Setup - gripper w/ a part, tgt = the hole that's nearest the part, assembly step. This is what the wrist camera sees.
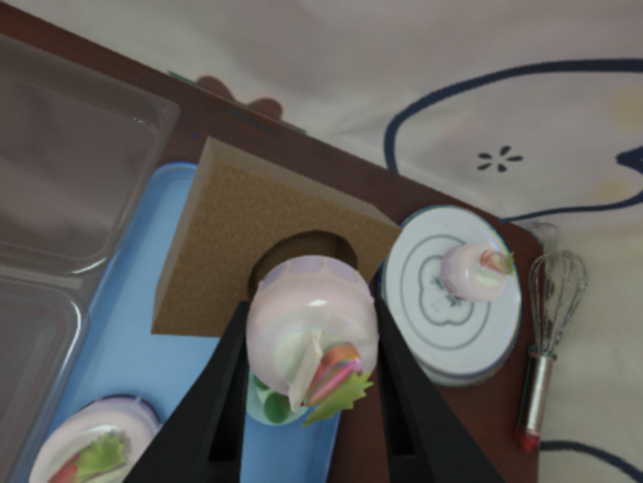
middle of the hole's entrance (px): [305, 281]
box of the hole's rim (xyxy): [247, 231, 357, 323]
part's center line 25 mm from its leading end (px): [313, 338]
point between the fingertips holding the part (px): [311, 304]
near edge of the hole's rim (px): [284, 238]
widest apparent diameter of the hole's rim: 117 px
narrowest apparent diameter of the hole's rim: 85 px
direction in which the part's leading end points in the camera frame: [-0.02, -0.40, 0.92]
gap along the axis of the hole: 14.4 mm
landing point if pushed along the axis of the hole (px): [305, 291]
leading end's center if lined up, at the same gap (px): [314, 297]
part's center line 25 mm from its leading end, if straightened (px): [330, 341]

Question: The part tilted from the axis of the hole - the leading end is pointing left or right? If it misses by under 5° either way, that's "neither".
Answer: right

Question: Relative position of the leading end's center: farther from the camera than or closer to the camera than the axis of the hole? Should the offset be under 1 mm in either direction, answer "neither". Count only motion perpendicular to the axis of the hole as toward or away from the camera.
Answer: farther

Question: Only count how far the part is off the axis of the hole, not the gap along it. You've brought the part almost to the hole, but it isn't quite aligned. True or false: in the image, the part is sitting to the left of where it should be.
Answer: True

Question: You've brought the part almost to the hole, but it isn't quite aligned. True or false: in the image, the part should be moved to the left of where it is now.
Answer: False

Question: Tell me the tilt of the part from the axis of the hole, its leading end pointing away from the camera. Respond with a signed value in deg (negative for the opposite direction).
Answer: 16

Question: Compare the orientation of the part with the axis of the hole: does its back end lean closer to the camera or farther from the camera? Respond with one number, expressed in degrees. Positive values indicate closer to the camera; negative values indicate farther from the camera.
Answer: 16
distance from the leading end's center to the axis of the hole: 7.8 mm
